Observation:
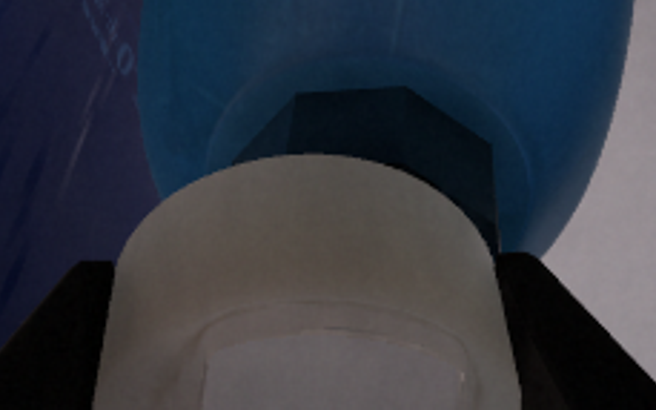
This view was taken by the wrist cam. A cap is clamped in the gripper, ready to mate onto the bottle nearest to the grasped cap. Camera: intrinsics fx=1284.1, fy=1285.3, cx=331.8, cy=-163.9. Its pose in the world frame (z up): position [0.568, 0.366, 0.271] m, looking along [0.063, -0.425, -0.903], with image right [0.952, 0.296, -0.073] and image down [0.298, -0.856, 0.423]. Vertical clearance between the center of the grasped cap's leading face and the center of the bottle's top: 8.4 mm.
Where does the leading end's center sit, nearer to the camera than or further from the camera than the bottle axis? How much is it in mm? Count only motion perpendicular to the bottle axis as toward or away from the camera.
Nearer, 4.6 mm
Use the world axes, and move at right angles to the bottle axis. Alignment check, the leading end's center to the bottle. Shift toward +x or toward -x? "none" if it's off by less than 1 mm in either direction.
+x
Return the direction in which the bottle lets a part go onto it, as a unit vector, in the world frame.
[0.00, 0.00, -1.00]
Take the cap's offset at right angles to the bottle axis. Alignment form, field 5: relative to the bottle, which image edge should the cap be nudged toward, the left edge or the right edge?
Right edge
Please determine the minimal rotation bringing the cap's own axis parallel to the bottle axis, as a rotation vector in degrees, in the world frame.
[0, -7, 0]
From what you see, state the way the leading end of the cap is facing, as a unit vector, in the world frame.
[-0.11, 0.00, -0.99]
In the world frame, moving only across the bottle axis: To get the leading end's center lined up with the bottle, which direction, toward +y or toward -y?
-y
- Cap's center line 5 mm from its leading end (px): [305, 353]
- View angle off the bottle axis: 44°
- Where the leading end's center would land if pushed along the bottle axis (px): [313, 231]
